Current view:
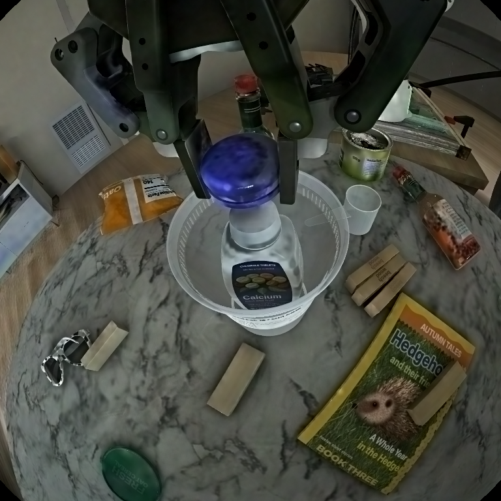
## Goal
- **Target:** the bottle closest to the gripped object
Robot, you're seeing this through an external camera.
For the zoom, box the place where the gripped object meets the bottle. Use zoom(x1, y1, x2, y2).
zoom(150, 140, 310, 300)
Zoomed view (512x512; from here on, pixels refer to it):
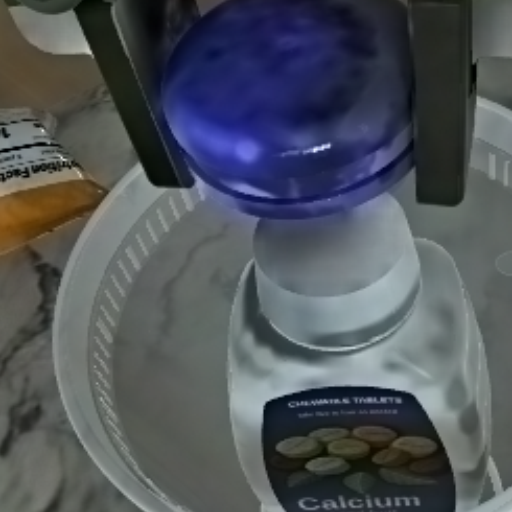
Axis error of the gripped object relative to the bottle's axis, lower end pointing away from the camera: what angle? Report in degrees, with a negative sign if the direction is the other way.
5.3
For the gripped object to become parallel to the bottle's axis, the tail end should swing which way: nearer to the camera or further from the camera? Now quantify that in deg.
5.3 degrees further
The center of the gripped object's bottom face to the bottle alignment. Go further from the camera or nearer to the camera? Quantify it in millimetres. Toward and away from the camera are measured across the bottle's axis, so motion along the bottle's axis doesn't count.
5 mm further
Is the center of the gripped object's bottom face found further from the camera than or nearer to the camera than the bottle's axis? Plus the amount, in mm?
5 mm nearer
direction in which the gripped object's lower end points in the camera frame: [0.16, 0.44, 0.89]
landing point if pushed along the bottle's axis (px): (333,250)
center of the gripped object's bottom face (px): (307,118)
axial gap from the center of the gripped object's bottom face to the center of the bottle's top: 33 mm
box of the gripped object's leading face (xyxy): [185, 37, 435, 220]
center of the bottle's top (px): (329,233)
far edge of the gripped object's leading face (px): (291,41)
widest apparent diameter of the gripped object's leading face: 255 px
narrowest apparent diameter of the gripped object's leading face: 178 px
